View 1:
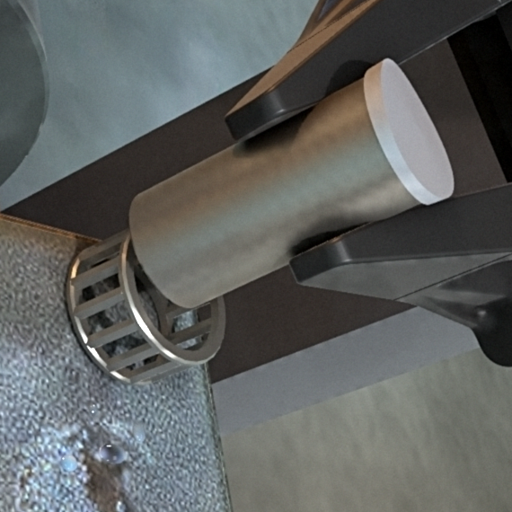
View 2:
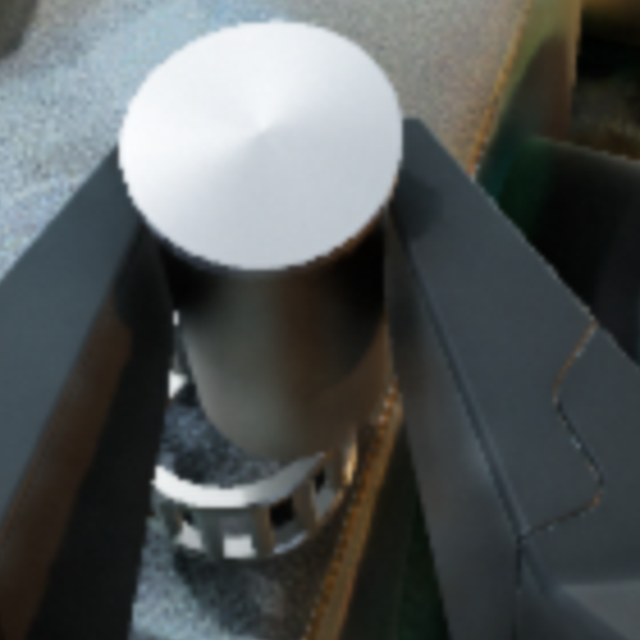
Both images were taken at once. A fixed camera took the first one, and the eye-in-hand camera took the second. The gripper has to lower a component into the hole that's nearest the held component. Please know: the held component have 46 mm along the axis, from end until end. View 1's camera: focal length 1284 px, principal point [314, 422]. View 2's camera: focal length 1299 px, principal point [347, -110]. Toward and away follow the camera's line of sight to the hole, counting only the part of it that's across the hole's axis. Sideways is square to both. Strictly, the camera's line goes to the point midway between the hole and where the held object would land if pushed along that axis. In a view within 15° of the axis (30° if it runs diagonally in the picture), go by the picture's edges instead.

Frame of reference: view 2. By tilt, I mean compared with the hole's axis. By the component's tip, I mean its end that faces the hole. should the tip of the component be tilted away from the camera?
no

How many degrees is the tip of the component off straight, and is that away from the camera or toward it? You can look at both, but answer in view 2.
8°, away from the camera

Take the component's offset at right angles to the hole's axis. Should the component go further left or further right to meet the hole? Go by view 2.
left
